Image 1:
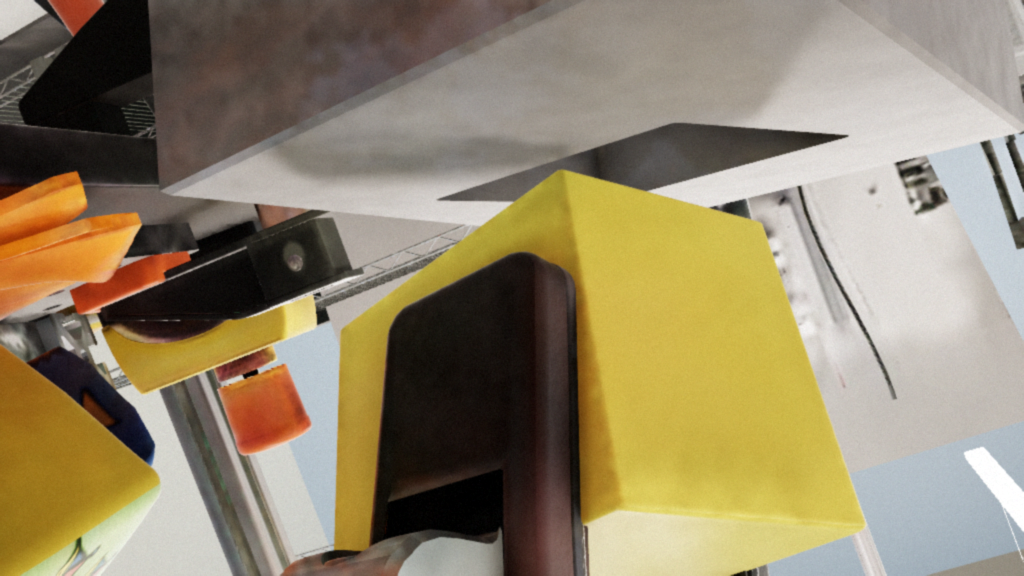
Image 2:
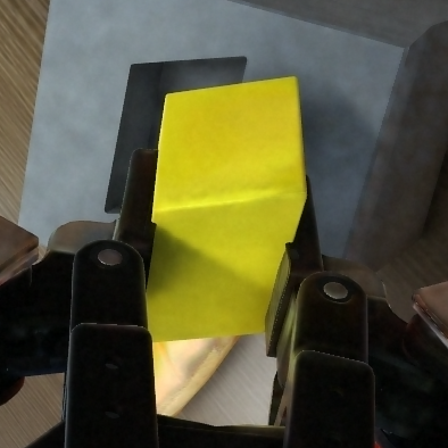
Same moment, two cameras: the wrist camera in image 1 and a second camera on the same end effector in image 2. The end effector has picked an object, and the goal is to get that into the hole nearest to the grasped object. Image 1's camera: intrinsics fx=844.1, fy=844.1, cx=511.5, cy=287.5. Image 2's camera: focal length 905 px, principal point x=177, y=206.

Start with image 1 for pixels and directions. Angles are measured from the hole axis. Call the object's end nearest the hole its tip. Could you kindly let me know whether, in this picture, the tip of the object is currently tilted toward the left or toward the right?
The tip is tilted toward the left.

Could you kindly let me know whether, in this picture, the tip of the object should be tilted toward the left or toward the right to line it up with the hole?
The tip should be tilted toward the right.

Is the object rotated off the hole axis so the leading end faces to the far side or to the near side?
Far side

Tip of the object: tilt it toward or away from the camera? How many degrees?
Toward, 29°

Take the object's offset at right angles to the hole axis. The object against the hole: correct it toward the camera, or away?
away

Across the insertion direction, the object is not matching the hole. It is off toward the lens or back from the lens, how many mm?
Toward the lens, 10.6 mm.
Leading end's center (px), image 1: x=542, y=278
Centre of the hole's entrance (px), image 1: x=632, y=169
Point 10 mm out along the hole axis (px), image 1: x=641, y=240
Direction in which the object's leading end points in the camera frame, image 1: [-0.11, -0.81, 0.58]
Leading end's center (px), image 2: x=216, y=155
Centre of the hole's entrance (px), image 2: x=171, y=139
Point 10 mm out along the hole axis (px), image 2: x=155, y=148
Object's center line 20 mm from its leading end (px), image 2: x=213, y=215
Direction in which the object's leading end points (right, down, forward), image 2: [0.07, -0.67, 0.74]
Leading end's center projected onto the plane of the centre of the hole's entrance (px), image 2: x=237, y=140
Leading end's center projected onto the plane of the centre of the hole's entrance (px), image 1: x=529, y=163

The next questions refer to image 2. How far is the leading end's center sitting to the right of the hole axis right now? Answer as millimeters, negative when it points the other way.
17.0

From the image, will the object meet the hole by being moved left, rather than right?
Yes
